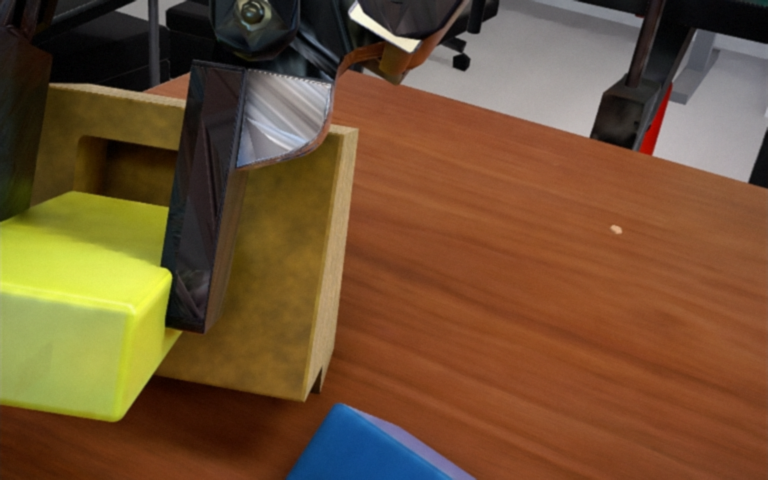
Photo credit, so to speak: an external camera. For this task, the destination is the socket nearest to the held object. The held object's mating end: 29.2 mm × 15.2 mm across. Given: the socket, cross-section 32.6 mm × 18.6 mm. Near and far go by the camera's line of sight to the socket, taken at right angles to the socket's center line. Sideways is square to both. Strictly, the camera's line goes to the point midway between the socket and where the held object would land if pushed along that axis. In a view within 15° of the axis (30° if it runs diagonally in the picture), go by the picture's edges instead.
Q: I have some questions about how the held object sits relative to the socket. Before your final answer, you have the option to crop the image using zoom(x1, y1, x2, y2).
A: zoom(0, 0, 450, 450)
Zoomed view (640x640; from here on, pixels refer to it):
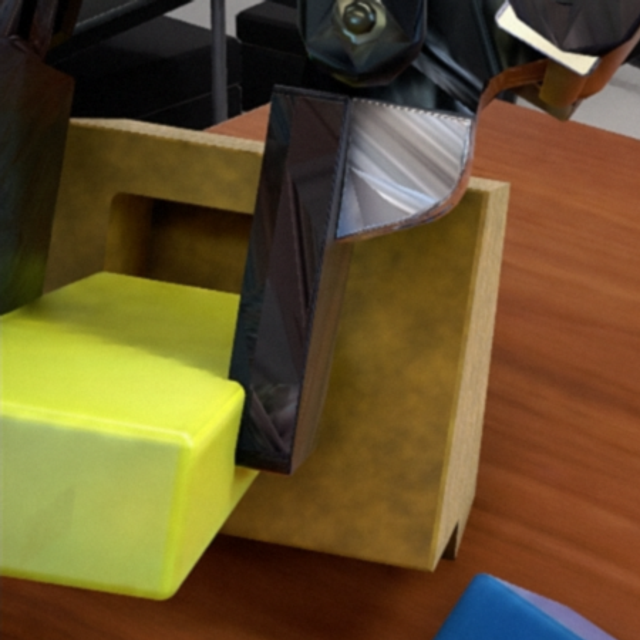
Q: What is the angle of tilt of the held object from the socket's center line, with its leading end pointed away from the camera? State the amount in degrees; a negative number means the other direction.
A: +5
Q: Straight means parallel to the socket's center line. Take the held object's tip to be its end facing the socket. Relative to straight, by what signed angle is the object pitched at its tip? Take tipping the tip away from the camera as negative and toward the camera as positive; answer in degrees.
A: -5°
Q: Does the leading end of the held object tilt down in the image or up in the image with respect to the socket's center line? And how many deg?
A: 4° up
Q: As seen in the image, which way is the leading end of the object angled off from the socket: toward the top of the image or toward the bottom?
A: top
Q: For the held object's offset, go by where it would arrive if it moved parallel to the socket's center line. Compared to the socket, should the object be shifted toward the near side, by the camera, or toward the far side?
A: Toward the near side, 4.3 mm.
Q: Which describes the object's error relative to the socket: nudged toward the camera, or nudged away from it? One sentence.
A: It's nudged away from the camera.
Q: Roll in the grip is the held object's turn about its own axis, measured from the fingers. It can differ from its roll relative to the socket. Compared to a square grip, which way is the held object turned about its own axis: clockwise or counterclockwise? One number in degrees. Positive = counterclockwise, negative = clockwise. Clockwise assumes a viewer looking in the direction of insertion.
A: 0
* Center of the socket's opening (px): x=221, y=279
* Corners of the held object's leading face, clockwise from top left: x=95, y=268, x=320, y=306, x=304, y=417, x=83, y=380
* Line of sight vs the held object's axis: 19°
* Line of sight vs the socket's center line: 21°
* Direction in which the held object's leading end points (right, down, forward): [-0.01, -0.21, 0.98]
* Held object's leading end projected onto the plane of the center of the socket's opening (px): x=214, y=337
